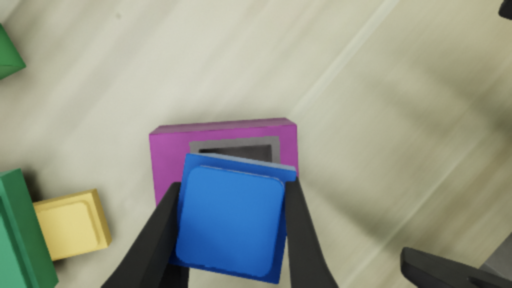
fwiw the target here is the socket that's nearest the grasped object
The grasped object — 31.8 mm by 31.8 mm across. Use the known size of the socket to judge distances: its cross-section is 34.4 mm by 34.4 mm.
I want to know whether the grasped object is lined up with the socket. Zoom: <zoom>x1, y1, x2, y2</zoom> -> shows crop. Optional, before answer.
<zoom>90, 28, 350, 288</zoom>
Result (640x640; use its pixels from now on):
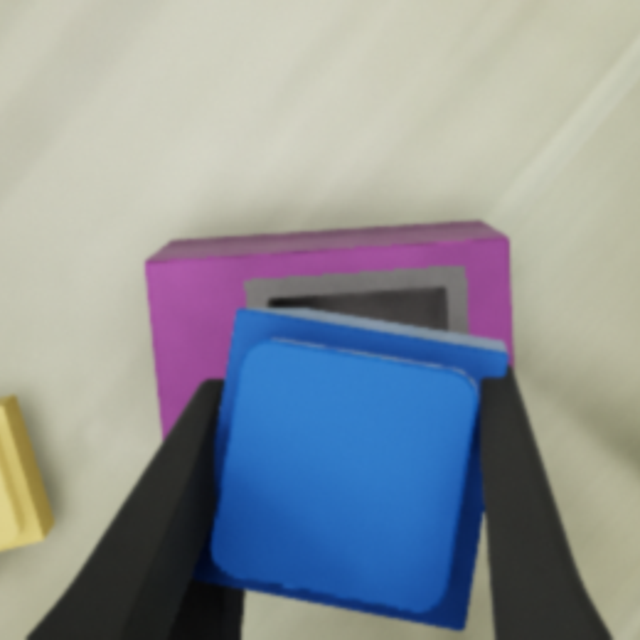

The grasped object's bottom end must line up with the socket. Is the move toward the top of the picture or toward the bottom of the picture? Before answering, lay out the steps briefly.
Leading end at [385, 426], socket at [363, 379]
Gap along the axis ≈ 40.2 mm
Pushed straight in, it lands at [371, 363]
Its miss has a component of 16.1 px toward the top of the picture
Scale that way ≈ 5.02 px/mm
Offset = 16.1 / 5.02 = 3.2 mm
Final answer: Down

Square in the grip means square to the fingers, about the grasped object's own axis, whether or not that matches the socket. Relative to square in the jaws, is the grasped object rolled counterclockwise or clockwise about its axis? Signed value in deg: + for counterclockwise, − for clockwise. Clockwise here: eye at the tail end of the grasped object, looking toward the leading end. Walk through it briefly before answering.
Across its leading end, its midline runs from [284, 409] to [488, 444]
Square in the fingers, that would run from [283, 428] to [490, 424]
So it's rolled about 11° clockwise
Final answer: -11

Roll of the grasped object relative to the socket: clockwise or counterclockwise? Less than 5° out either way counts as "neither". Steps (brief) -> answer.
Across its leading end, its midline runs from [284, 409] to [488, 444]
Matched to the socket, that would run from [283, 431] to [490, 422]
So it's rolled about 12° clockwise
Final answer: Clockwise

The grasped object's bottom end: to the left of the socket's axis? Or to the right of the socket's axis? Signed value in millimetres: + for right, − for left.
1.8

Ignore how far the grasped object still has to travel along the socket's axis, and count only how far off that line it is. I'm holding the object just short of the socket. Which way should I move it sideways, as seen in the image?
Left.

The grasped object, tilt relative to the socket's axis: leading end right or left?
Right

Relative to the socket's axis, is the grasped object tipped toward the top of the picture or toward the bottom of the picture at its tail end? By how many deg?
Up, 11°

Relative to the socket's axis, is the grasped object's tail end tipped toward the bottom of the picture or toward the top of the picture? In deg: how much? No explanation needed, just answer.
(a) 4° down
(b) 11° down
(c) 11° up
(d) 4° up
c

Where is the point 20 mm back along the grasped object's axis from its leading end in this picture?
[369, 445]

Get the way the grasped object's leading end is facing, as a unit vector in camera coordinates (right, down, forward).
[0.09, 0.02, 1.00]
